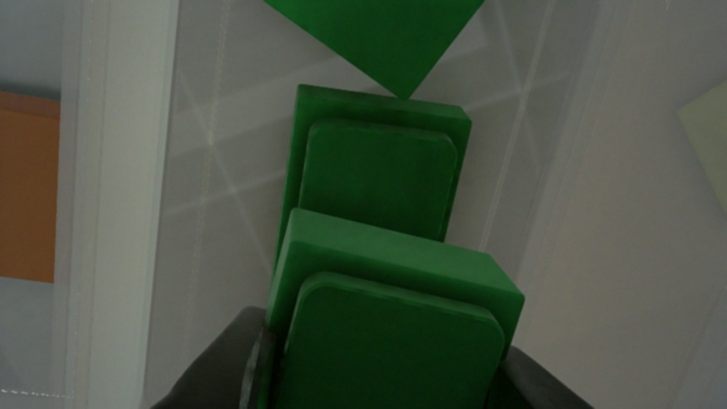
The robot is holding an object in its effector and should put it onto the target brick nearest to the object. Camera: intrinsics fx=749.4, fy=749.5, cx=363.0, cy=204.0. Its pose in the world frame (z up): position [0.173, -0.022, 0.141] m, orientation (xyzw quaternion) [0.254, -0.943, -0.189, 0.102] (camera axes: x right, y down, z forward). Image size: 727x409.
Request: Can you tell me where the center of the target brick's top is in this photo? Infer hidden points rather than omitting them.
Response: (360, 279)
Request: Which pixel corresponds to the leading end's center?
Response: (366, 325)
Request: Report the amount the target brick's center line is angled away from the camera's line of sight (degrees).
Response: 30.3
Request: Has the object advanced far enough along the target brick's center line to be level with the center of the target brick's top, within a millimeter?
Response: no
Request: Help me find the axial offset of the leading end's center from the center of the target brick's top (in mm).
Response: 23
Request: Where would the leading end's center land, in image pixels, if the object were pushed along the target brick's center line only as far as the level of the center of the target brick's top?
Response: (354, 255)
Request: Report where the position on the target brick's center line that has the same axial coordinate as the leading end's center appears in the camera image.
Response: (373, 352)
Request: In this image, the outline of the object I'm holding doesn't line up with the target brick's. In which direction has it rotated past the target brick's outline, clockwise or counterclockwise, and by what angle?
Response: Clockwise, 6.3°.
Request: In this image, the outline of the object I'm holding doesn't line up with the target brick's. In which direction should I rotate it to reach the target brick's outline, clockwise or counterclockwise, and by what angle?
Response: Counterclockwise, 6.3°.
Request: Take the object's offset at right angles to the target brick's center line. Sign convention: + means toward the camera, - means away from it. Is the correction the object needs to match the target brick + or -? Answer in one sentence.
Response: The correction is -.
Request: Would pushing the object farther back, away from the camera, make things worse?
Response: No
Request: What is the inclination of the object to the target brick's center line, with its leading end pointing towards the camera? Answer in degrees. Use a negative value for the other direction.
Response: -11.0
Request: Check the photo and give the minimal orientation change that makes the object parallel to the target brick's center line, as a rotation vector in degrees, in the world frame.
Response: [-9, -6, 0]
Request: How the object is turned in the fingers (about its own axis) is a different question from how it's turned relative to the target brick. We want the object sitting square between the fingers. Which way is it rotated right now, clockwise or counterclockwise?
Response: Right now it's rotated clockwise, by 6.2°.
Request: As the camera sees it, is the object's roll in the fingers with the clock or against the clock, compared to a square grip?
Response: with the clock
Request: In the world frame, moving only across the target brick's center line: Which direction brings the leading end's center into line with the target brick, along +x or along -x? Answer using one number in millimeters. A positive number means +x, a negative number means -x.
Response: -4
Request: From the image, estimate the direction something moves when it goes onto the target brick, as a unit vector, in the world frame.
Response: [0.00, 0.00, -1.00]
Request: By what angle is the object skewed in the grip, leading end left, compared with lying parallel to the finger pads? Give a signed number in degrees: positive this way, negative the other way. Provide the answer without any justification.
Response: +0.1
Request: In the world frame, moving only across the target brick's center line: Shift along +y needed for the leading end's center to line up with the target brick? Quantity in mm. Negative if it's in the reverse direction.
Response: +4
